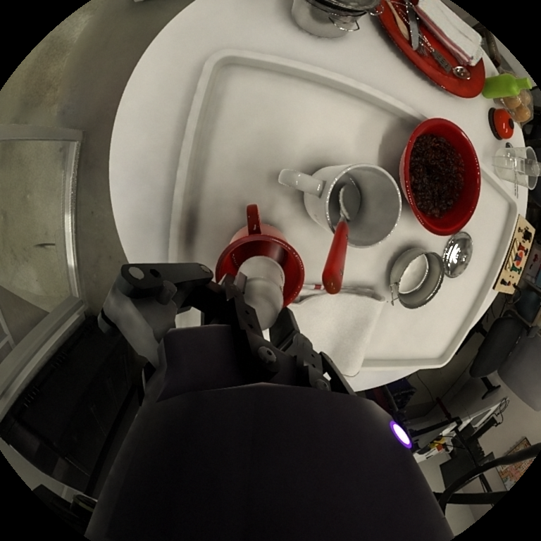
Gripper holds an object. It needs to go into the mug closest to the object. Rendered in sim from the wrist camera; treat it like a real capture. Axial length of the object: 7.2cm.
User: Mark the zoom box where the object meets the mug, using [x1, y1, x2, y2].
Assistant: [180, 160, 360, 340]
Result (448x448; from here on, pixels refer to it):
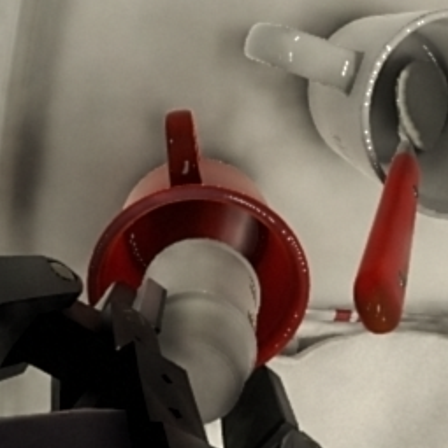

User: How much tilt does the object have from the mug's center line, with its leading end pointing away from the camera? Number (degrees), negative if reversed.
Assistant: 5

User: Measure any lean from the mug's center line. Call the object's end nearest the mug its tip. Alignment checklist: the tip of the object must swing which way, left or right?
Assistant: left

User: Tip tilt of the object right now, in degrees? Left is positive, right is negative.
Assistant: -3°

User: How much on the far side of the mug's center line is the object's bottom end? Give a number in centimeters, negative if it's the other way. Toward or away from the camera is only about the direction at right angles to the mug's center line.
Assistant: -0.54

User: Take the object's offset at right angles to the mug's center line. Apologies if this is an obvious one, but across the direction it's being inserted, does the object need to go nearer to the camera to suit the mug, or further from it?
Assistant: further

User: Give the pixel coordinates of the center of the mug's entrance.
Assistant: (199,295)

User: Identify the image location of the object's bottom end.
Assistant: (200,294)

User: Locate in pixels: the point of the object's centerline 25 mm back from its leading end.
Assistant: (197,320)

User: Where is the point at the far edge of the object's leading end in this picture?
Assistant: (201,347)

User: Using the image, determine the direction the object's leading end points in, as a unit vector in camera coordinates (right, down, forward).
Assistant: [0.00, -0.32, 0.95]

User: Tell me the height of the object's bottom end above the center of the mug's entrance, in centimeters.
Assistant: 1.03

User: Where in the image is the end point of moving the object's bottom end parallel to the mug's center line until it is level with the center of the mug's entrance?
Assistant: (200,283)

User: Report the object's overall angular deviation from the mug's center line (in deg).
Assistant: 6
